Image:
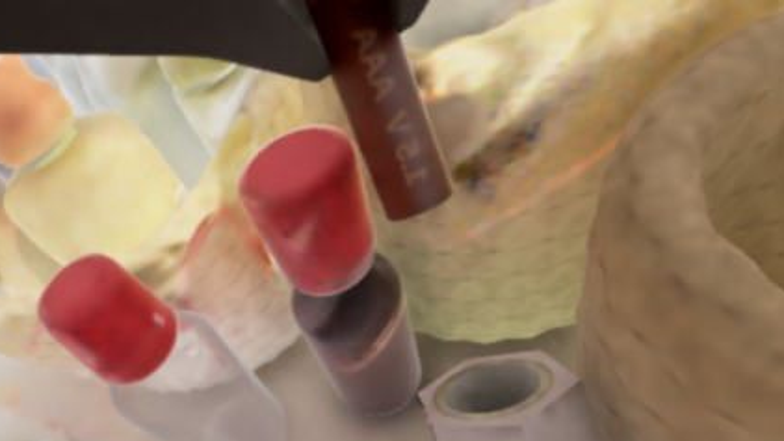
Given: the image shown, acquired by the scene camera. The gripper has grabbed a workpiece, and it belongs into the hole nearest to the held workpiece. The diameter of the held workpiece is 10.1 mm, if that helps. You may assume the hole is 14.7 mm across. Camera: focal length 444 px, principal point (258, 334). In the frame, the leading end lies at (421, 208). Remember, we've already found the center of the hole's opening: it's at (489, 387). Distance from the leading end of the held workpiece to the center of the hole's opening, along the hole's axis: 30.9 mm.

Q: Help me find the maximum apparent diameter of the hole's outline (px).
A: 100 px
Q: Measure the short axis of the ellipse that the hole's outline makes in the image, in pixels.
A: 46 px
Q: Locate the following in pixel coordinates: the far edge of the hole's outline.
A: (481, 367)
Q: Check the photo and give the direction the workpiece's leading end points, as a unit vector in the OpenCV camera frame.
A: [0.45, 0.85, 0.27]
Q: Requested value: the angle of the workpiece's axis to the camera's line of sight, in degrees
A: 80°
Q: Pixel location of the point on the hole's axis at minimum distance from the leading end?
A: (423, 210)
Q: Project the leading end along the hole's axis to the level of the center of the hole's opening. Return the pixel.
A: (484, 378)
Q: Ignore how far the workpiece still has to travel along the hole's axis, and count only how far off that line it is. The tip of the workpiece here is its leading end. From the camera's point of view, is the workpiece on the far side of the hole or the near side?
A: The far side
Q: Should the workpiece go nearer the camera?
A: Yes
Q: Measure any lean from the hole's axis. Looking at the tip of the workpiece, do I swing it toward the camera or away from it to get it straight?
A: Toward
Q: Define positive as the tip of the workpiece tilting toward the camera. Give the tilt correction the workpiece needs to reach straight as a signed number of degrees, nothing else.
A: 2
